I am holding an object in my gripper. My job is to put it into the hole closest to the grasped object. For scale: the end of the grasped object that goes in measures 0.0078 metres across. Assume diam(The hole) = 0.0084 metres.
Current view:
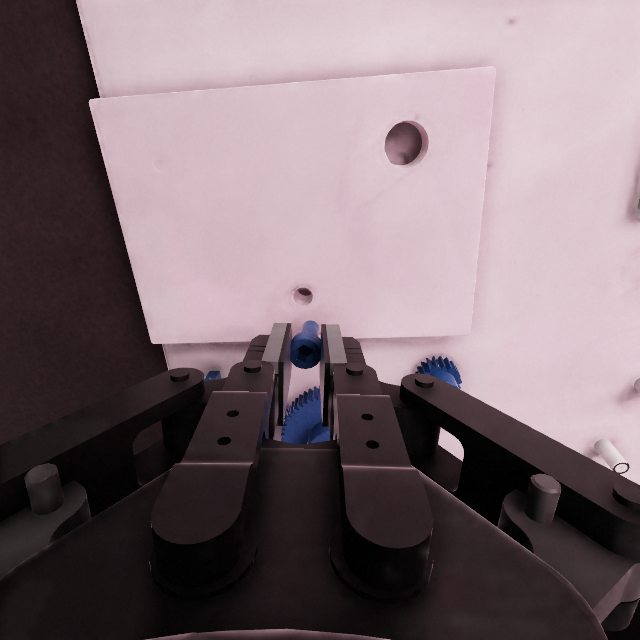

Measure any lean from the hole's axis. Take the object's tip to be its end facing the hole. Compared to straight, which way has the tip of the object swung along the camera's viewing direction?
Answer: Away from the camera
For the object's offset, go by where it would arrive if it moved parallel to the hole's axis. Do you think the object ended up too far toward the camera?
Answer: No
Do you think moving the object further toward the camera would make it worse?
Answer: No
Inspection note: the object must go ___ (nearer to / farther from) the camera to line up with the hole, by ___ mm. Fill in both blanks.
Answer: Nearer to, 9 mm
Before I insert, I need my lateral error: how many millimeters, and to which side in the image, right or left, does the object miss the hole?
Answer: 7 mm, right
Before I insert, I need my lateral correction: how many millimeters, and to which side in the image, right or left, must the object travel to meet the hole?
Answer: 7 mm, left
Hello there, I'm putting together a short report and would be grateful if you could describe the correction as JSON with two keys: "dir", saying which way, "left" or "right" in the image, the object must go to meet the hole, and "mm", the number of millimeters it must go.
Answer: {"dir": "left", "mm": 7}
